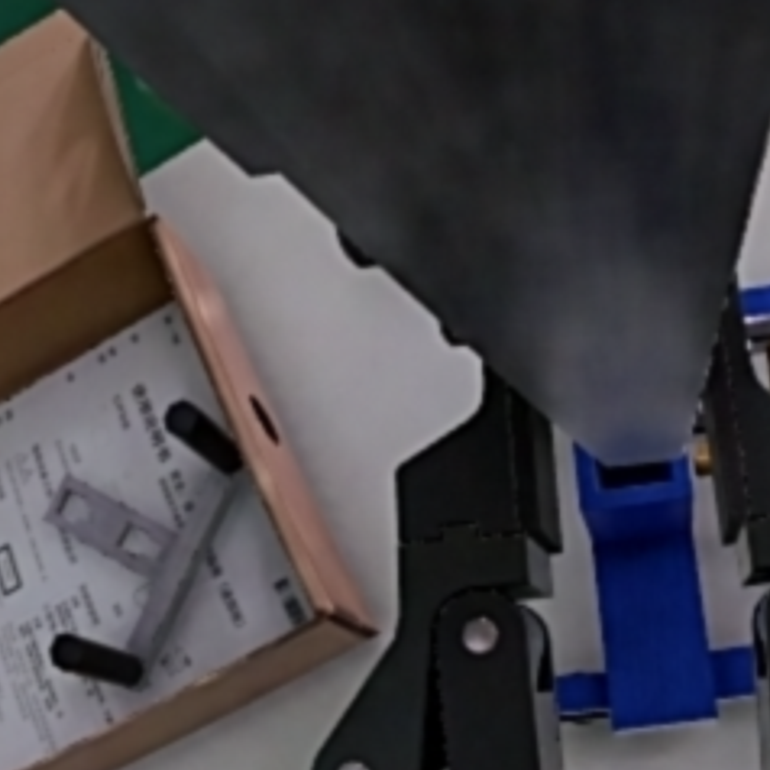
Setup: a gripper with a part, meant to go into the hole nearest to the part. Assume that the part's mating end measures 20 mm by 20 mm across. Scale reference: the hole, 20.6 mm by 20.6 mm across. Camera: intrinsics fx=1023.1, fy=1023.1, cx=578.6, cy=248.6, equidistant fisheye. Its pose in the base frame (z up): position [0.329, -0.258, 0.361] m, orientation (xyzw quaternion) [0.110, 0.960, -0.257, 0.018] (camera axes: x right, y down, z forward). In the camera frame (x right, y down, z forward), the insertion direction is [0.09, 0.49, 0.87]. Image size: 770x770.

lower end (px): (639, 424)
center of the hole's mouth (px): (630, 450)
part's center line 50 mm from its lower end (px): (633, 401)
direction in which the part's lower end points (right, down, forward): [0.08, 0.26, 0.96]
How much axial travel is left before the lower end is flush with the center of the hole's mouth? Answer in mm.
Can't tell exactly at this size: about 21 to 52 mm. A closer look would help.
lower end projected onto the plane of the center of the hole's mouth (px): (644, 465)
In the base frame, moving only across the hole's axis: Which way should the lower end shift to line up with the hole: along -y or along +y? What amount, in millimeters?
-y, 5.3 mm
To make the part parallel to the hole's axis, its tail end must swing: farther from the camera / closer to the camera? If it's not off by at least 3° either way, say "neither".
farther
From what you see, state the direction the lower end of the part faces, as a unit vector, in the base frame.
[-0.04, -0.24, -0.97]
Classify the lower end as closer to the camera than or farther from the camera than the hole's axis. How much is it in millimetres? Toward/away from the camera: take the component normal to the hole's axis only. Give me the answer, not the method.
closer, 5.0 mm
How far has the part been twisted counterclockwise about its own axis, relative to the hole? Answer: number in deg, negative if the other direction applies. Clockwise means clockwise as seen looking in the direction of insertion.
-1
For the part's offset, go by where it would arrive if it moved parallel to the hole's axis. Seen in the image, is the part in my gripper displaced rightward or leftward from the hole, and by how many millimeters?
Rightward, 3.4 mm
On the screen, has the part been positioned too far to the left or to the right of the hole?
It has been positioned too far to the right.
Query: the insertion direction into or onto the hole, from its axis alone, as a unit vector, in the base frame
[0.00, 0.00, -1.00]
